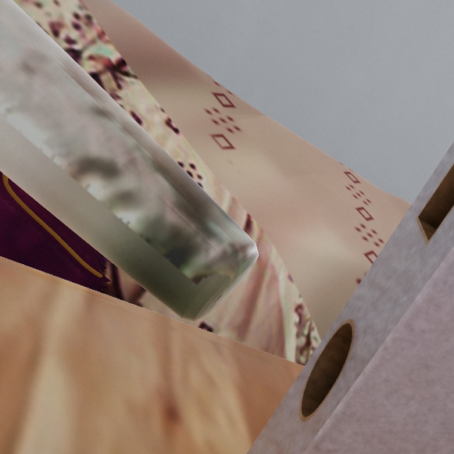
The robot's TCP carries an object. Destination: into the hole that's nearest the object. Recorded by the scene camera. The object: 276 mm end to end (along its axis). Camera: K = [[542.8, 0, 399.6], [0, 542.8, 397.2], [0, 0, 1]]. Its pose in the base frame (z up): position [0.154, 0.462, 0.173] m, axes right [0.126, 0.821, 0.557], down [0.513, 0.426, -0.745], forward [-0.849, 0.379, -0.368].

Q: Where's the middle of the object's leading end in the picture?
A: (229, 290)
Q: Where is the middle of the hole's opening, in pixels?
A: (326, 369)
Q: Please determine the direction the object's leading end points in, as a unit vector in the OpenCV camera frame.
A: [0.71, 0.66, 0.25]
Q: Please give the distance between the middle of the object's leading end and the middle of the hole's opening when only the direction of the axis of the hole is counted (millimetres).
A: 30
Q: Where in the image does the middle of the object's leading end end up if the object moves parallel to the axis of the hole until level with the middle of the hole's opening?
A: (344, 351)
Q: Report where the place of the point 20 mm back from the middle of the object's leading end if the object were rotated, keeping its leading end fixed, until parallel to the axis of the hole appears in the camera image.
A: (139, 242)
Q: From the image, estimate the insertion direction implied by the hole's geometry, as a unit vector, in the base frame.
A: [0.00, 1.00, 0.00]
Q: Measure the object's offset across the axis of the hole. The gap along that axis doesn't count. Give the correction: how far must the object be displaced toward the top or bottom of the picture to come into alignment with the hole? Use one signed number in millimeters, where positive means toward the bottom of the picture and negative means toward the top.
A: +6 mm
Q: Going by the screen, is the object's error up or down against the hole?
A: The error is up on the screen.
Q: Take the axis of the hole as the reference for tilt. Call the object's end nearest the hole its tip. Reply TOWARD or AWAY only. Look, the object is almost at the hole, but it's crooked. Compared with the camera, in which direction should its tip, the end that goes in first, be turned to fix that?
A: AWAY
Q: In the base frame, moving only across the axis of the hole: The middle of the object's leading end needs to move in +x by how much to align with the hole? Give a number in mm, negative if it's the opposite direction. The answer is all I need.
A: -5
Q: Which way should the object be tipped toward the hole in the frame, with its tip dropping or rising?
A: rising
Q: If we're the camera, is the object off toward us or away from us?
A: toward us
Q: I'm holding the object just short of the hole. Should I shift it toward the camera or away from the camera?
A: I should shift it away from the camera.
